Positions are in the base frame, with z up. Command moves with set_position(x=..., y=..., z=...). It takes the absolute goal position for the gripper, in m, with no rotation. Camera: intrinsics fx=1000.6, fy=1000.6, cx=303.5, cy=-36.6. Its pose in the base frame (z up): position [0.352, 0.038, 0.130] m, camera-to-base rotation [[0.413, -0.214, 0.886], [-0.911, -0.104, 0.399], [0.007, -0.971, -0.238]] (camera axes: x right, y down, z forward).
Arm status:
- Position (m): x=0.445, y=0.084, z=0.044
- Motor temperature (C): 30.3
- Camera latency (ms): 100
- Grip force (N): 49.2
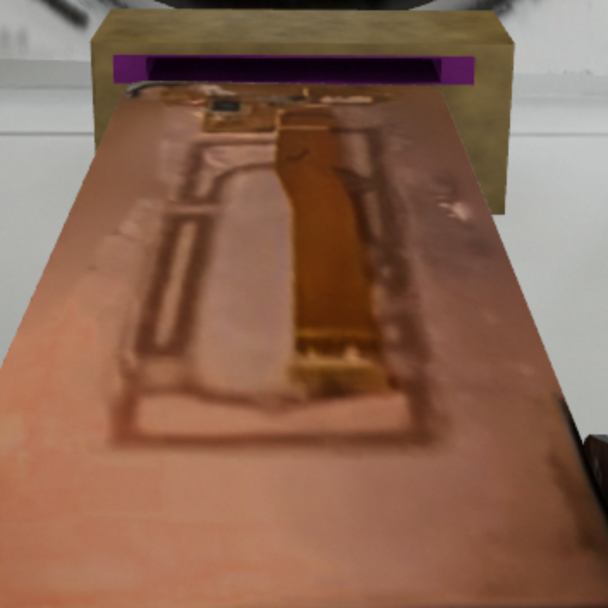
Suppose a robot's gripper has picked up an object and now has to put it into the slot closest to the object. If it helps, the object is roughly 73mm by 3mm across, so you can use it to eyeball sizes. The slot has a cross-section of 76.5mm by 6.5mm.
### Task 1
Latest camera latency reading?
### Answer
100 ms
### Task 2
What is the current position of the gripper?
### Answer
x=0.445, y=0.084, z=0.044
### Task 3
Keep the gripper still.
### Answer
set_position(x=0.445, y=0.084, z=0.044)
